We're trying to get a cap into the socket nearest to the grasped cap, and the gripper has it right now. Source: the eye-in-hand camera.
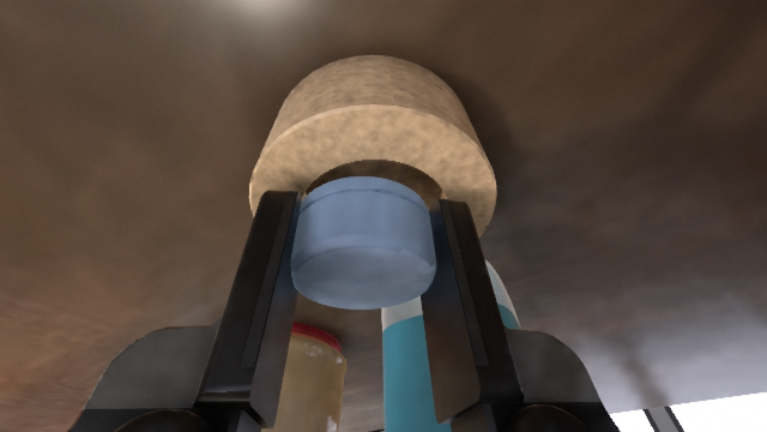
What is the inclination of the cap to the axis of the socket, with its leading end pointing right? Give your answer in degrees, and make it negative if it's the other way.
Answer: 0

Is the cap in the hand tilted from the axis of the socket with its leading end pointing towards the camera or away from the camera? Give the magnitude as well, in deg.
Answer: 5° towards

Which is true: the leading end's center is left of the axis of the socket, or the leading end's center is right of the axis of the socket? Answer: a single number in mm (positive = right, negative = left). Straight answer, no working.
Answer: -2.6

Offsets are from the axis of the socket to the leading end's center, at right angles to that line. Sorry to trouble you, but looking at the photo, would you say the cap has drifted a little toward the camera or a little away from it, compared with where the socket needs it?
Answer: toward

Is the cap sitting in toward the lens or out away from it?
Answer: in

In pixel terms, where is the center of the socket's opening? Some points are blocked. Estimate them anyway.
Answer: [374, 220]

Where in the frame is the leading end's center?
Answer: [364, 222]

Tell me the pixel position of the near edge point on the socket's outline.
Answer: [376, 159]

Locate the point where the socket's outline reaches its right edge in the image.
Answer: [447, 220]

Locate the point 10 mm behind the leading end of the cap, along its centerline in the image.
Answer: [363, 259]

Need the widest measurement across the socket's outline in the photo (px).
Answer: 149

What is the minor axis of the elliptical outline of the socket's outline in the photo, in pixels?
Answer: 103

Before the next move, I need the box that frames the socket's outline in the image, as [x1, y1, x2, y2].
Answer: [299, 159, 448, 263]

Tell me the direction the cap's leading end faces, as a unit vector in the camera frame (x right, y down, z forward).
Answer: [-0.04, -0.78, 0.63]

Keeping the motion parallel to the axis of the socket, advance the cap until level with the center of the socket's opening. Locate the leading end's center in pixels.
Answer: [364, 215]
